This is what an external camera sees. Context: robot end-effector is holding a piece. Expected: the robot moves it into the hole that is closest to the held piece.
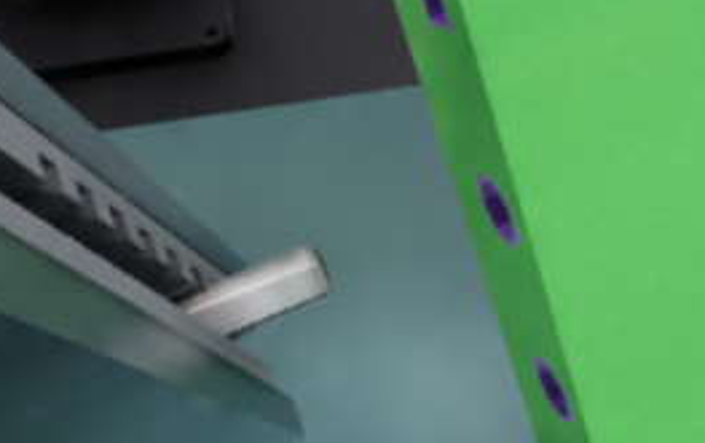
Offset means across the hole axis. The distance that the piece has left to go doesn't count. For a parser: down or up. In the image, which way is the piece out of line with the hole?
up
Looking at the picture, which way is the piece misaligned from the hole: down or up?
Up
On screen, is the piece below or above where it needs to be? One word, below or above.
above
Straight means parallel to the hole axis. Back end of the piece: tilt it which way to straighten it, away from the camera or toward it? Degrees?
Toward the camera, 11°
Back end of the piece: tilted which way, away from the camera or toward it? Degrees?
Away from the camera, 11°
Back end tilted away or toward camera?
away
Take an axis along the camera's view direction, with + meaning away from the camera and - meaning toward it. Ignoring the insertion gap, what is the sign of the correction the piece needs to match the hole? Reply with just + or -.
-
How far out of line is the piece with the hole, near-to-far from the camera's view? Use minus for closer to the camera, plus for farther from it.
+3.1 mm
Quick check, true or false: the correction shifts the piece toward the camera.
True
